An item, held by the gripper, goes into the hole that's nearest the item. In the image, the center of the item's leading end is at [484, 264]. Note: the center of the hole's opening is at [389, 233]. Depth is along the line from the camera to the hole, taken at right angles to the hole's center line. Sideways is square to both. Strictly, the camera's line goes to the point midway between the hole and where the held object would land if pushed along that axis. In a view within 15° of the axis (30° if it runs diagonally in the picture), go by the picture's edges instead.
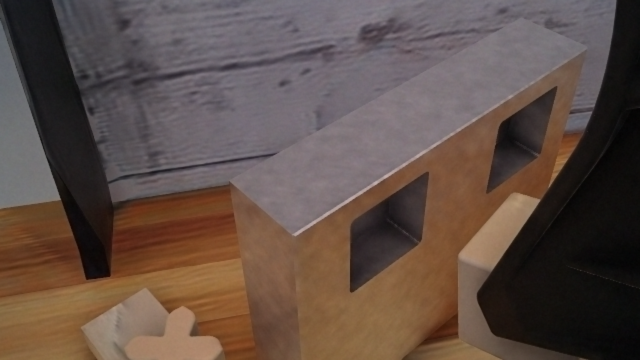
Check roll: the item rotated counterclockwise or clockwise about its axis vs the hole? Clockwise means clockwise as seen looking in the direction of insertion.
clockwise
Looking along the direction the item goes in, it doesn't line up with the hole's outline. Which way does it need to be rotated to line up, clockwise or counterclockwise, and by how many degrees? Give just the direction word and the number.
counterclockwise 2.3
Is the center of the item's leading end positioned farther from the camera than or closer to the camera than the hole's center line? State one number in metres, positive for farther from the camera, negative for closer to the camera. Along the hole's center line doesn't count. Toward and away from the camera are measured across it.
-0.0066
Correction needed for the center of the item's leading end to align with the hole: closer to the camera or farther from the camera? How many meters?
farther, 0.0066 m
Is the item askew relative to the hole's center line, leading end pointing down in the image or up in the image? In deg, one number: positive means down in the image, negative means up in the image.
14.6
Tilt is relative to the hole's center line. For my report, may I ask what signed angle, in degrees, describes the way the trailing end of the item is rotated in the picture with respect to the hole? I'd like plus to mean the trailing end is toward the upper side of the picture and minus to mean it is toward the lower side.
+14.6°
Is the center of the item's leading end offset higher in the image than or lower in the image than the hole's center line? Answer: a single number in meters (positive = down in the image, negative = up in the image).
-0.0087
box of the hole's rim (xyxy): [349, 169, 429, 294]
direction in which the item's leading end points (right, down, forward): [-0.77, -0.27, 0.57]
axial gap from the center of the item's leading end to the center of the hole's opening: 0.0313 m
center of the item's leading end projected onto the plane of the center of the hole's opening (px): [398, 202]
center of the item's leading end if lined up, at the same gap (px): [471, 295]
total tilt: 14.7 degrees
